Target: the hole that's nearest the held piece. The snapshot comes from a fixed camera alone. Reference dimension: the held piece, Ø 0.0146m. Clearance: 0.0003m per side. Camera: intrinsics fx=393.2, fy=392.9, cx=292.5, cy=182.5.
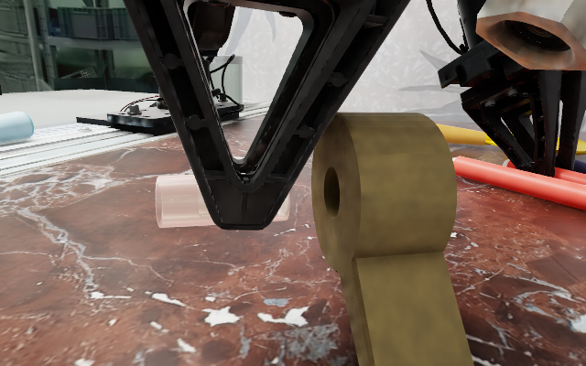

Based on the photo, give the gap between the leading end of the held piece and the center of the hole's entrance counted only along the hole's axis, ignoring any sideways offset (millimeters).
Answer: 13 mm
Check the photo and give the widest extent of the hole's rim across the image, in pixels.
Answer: 51 px
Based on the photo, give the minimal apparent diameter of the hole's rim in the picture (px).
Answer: 16 px
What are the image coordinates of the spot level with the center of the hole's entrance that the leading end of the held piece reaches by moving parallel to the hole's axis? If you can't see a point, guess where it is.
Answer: (328, 194)
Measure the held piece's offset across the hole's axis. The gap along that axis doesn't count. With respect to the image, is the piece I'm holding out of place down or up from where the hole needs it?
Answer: down
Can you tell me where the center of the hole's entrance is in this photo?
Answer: (331, 192)
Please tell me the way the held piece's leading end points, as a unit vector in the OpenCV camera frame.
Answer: [0.98, -0.03, 0.20]
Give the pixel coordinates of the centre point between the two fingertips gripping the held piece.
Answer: (240, 213)
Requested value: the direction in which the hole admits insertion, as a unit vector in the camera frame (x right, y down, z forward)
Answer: [0.98, -0.03, 0.21]
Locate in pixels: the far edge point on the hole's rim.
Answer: (323, 192)
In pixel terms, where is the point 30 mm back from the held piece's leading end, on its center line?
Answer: (180, 200)
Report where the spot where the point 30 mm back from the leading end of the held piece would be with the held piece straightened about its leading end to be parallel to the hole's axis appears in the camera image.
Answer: (180, 200)
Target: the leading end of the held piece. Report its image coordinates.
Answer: (285, 196)
